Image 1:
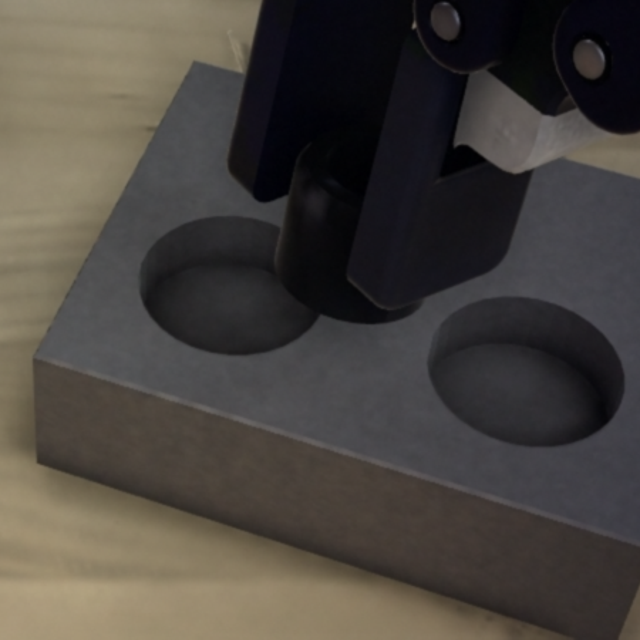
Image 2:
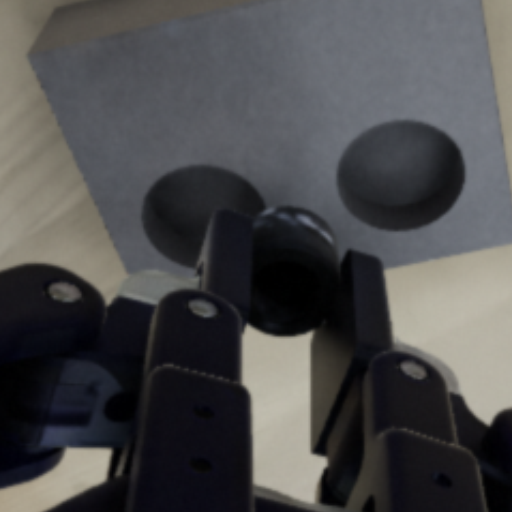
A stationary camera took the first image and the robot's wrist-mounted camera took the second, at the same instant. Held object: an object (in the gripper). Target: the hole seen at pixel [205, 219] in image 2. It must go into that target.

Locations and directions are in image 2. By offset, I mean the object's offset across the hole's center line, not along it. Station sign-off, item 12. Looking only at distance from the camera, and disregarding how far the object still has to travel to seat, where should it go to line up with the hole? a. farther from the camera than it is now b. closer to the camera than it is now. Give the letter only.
a
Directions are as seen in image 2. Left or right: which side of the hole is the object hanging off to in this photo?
right
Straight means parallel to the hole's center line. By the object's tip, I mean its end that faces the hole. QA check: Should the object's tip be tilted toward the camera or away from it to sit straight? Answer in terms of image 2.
The tip should be tilted 9.4° toward the camera.
